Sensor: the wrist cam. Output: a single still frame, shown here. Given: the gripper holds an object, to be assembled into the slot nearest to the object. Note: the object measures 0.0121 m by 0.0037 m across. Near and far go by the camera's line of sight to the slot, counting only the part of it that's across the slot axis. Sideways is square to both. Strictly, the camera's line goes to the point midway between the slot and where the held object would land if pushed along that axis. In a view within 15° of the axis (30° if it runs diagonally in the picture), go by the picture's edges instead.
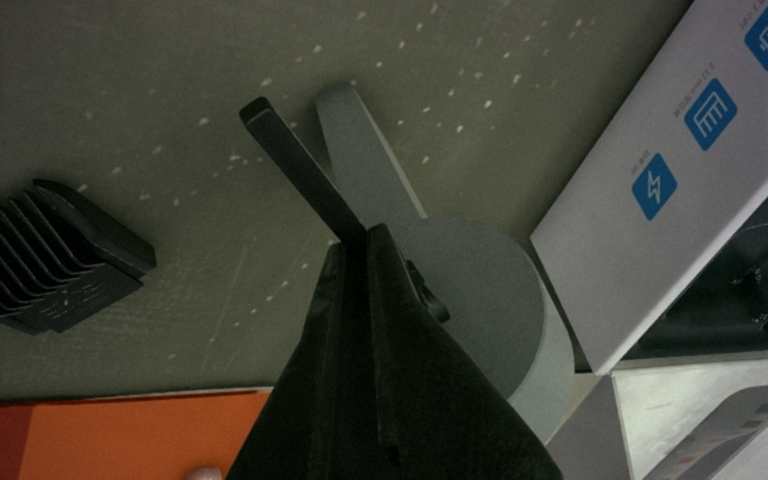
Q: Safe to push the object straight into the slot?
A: Not yet. Twist the object 10 degrees clockwise, as seen from its back end. Then guide it straight in.
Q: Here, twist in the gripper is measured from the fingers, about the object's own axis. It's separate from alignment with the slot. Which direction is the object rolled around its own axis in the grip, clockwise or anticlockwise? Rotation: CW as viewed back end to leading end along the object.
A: Anticlockwise
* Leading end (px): (419, 317)
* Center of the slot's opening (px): (422, 323)
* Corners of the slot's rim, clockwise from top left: (395, 327), (444, 303), (451, 318), (400, 343)
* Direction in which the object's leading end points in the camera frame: [0.36, 0.48, 0.80]
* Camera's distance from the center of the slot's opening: 21.4 cm
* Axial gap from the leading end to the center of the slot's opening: 2.9 mm
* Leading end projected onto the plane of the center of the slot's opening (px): (423, 322)
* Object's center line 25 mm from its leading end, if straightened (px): (380, 266)
